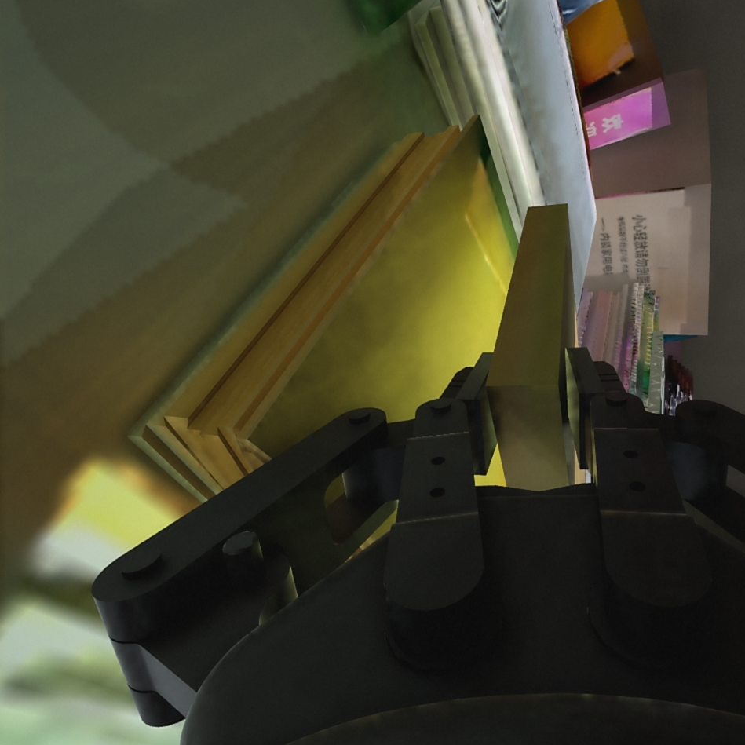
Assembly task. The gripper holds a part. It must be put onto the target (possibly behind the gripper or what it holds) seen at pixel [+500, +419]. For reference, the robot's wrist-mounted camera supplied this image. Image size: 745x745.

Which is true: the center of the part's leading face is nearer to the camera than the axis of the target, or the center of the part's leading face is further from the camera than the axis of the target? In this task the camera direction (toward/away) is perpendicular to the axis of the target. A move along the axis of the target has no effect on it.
nearer
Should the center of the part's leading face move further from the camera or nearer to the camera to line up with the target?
further
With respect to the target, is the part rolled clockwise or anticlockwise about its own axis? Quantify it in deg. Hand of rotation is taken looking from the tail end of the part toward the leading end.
clockwise, 11°
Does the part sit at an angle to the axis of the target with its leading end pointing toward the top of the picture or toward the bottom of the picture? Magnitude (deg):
down, 5°
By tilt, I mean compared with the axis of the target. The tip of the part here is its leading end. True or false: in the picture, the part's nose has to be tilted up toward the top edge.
True
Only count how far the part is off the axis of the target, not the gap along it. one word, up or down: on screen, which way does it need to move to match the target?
up
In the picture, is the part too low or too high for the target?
It's too low in the picture.
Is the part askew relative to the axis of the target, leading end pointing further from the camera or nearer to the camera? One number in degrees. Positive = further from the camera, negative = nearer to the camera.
-9
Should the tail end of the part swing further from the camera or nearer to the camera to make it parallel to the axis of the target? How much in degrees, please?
nearer, 9°
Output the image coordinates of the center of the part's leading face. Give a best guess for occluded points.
[536, 424]
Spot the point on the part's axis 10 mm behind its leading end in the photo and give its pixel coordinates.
[557, 424]
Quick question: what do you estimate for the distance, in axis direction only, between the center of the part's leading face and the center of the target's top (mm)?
21.6 mm
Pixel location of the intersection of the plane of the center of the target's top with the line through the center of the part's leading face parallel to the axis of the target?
[492, 421]
